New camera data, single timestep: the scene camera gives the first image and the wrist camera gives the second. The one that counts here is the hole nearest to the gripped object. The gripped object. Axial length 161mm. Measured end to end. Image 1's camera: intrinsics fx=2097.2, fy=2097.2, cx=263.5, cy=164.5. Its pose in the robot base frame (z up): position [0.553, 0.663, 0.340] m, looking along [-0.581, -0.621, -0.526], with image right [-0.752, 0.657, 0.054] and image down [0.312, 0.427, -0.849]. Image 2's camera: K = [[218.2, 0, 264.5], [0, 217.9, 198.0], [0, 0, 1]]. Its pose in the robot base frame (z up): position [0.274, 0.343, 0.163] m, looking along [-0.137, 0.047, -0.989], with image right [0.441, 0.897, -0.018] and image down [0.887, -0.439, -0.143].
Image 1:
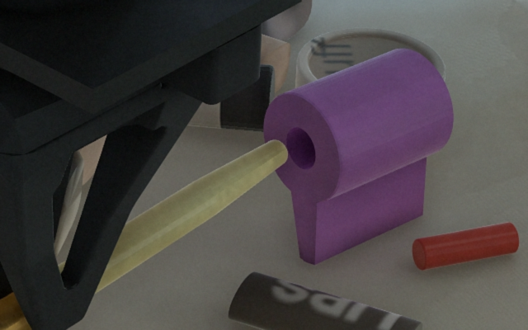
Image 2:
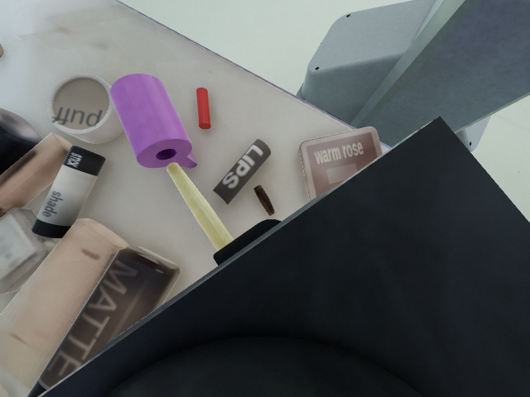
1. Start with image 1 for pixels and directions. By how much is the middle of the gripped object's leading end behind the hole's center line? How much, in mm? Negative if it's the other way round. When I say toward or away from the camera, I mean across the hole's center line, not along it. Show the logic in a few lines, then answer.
Image 1: leading end at (279, 150), hole at (300, 148)
Image 2: leading end at (171, 165), hole at (166, 154)
Let g be the gap along the axis, d the offset away from image 1's camera, and s the offset downward in image 1
s ≈ -1.8 mm
In image 1 it looks 5.5 mm out along the axis: 0.8 g + 0.6 d = 5.5
In image 2 it looks 0.1 mm across the axis (right is positive): -0.56 d + 0.83 s = 0.1
Solving: g = 9.0 mm, d = -2.8 mm
So: -2.8
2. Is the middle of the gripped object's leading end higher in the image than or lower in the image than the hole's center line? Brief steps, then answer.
Leading end at (279, 150), hole at (300, 148)
Gap along the axis ≈ 8.9 mm
Pushed straight in, it lands at (304, 140)
Its miss has a component of 6.4 px toward the top of the picture
Scale that way ≈ 3.62 px/mm
Offset = 6.4 / 3.62 = 1.8 mm
So: Higher
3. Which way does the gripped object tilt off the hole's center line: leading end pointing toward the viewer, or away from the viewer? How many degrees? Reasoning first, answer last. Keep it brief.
Leading end at (279, 150)
50 mm back along its center line: (159, 229)
If it were straight, that would be at (136, 209)
The difference has a component of 11.5 px toward the viewer
At about 2.05 px/mm, that's 11.5 / 2.05 = 5.6 mm
Its back end leans asin(5.6 / 50) = 6° that way, so its leading end points away from the viewer
So: 6 degrees away
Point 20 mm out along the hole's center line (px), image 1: (246, 171)
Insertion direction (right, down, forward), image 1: [0.75, -0.31, 0.58]
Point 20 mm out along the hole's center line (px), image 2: (179, 183)
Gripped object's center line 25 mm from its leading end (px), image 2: (195, 199)
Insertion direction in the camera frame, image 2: [-0.44, -0.89, 0.14]
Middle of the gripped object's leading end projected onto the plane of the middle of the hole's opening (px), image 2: (165, 152)
